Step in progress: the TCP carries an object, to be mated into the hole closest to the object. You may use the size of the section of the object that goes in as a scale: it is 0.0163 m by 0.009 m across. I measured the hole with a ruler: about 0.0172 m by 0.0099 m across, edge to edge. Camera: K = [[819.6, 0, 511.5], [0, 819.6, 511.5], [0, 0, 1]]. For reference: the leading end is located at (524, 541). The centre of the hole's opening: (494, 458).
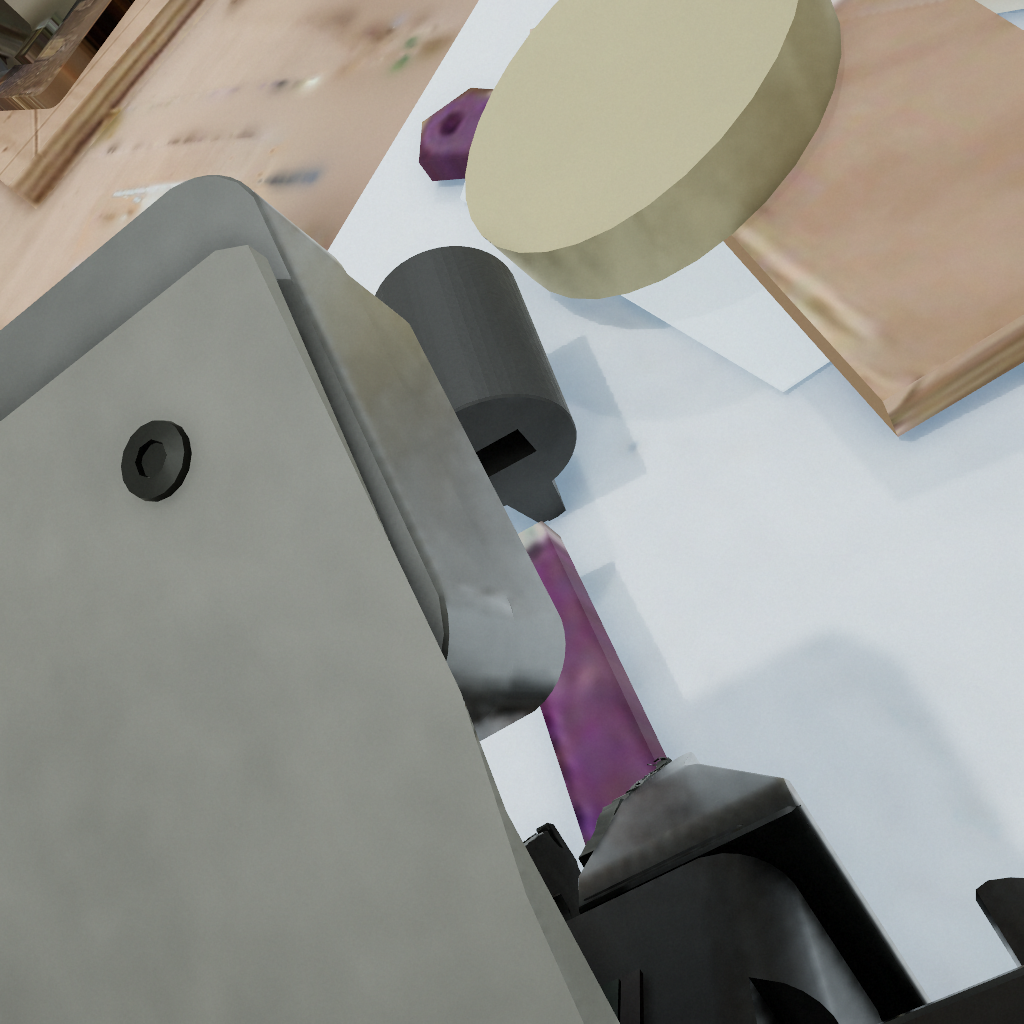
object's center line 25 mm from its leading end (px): (562, 637)
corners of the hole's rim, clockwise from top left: (451, 466), (517, 429), (536, 450), (472, 485)
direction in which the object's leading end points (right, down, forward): [-0.30, -0.76, 0.57]
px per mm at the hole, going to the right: 4.5

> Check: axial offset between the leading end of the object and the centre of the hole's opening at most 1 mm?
no
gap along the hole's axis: 17.6 mm
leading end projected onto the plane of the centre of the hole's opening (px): (504, 480)
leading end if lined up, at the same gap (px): (514, 520)

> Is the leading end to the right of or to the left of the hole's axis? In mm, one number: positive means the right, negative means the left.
0.6

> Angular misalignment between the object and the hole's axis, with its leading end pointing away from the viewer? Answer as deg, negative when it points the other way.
1

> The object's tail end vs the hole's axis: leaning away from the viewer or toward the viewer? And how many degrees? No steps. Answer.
1° toward

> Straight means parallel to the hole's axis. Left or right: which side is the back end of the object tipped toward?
Right

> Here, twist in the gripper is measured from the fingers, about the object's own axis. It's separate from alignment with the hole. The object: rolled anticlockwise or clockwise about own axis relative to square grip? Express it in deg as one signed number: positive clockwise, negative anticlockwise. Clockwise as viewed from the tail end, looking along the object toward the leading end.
-1

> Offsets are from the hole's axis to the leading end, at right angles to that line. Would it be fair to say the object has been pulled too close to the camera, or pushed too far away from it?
pushed

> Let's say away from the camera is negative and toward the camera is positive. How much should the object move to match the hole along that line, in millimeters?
+9.3 mm

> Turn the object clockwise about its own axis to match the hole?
yes

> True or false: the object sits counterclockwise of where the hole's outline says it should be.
True.
